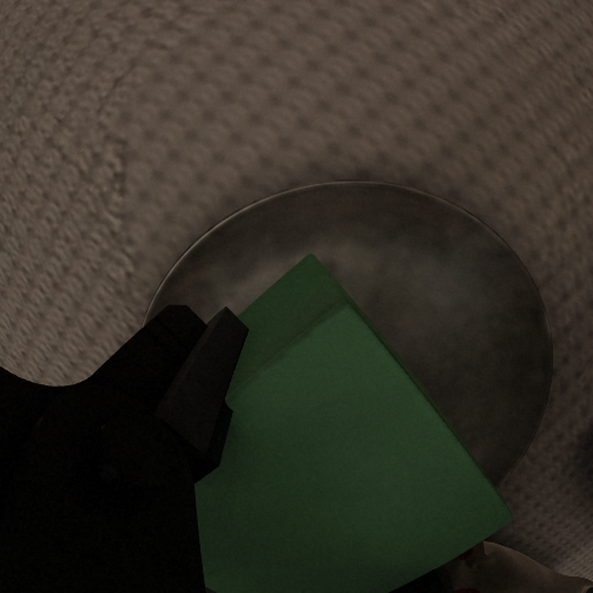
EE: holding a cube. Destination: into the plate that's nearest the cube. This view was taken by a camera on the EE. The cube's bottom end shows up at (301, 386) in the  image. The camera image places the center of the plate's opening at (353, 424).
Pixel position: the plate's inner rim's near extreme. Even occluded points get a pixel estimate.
(339, 186)

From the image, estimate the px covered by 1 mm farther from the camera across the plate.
2.7

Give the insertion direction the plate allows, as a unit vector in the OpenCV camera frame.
[0.02, -0.37, 0.93]

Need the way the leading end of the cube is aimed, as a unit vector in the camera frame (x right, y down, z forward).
[-0.04, -0.36, 0.93]

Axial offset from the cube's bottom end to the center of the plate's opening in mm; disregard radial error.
7 mm

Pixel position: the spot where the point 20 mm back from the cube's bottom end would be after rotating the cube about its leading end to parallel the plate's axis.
(298, 431)

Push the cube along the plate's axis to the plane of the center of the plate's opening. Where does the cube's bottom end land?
(302, 373)

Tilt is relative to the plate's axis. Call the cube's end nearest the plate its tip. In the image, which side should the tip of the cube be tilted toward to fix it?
Right

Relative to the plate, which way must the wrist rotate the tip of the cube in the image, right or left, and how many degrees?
Right, 4 degrees

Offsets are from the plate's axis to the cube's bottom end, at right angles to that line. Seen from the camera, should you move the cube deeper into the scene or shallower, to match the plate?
Deeper
